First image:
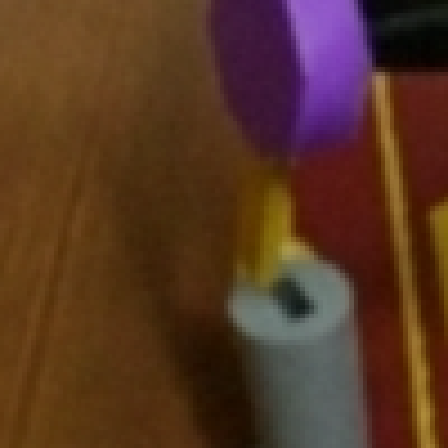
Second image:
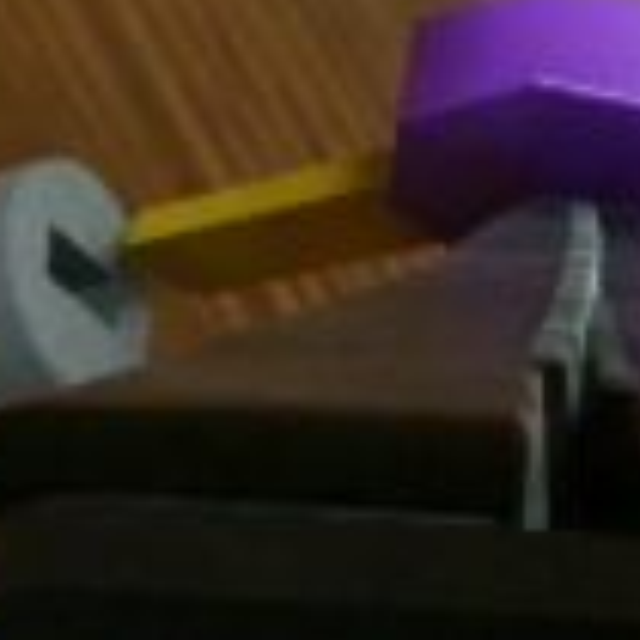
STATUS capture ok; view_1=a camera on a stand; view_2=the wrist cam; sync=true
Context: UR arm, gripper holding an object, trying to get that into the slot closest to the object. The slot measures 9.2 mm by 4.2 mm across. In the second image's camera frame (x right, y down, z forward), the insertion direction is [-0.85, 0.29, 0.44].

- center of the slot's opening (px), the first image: (290, 297)
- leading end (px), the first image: (254, 278)
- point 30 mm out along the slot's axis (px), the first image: (258, 119)
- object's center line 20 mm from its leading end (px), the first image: (266, 173)
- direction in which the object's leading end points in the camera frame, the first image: [-0.09, 0.51, 0.86]
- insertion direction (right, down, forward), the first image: [0.14, 0.59, 0.80]
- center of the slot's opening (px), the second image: (83, 278)
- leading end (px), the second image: (144, 261)
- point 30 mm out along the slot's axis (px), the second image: (467, 173)
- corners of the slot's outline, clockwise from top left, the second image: (49, 221), (121, 282), (117, 334), (44, 274)
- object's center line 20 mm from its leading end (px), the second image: (355, 210)
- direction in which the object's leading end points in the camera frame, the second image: [-0.72, 0.26, 0.65]
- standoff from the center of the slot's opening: 1.9 mm
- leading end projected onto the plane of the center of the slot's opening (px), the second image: (121, 267)
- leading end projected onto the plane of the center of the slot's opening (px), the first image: (256, 288)

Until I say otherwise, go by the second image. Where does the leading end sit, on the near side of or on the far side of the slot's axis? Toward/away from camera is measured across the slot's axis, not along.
far side

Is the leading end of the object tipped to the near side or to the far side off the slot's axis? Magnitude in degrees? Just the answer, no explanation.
far side, 14 deg

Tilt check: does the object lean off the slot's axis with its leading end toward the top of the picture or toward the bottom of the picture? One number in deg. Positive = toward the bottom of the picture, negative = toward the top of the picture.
-1

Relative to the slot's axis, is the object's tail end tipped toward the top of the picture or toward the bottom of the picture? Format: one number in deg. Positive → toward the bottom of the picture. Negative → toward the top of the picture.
1
